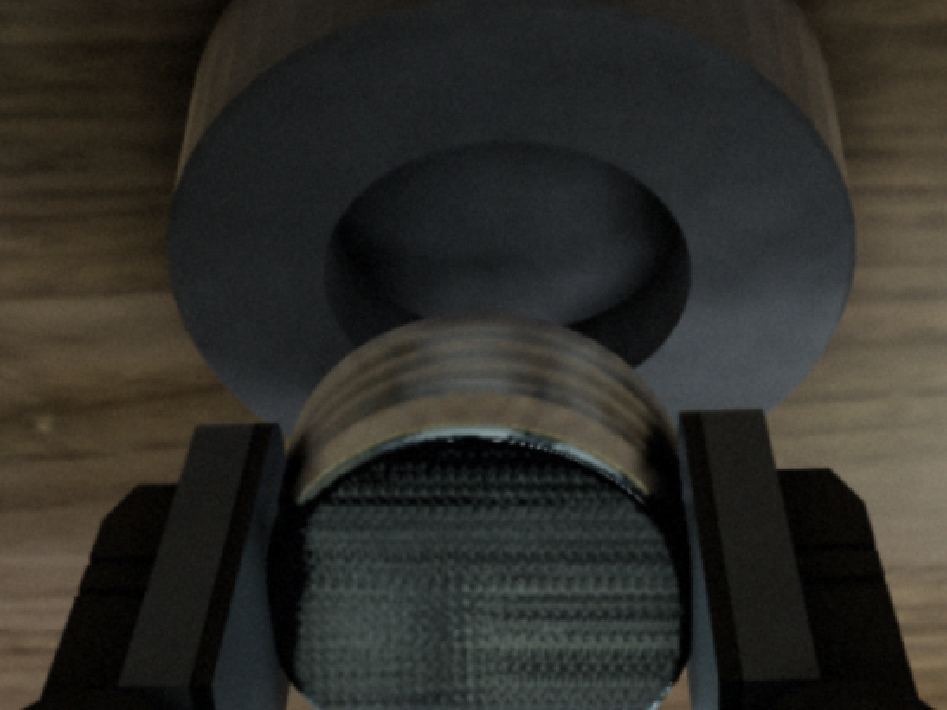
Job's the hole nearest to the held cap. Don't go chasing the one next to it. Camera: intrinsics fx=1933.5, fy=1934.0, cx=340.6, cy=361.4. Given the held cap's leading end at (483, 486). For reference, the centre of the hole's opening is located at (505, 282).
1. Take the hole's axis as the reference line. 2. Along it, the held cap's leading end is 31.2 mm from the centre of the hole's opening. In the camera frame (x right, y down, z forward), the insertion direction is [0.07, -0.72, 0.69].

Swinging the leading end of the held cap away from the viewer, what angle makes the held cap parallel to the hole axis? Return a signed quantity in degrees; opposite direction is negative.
-16
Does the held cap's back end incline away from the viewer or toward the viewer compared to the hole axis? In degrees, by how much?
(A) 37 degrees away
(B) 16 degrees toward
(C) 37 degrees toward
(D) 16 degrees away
B
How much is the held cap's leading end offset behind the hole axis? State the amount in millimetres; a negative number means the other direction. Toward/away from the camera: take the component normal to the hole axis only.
-5.0
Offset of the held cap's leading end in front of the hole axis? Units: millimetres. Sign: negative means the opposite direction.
+5.0
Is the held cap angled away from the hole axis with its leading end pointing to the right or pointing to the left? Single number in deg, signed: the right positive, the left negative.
+1
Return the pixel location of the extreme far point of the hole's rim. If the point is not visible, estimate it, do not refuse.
(503, 405)
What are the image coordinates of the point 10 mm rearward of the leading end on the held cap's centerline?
(480, 553)
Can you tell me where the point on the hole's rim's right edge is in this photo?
(690, 284)
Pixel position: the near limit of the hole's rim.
(508, 140)
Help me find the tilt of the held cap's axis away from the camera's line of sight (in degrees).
34
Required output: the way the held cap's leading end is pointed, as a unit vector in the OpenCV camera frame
[0.09, -0.50, 0.86]
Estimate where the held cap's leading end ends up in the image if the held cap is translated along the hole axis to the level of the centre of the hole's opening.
(488, 245)
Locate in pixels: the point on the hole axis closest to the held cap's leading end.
(503, 522)
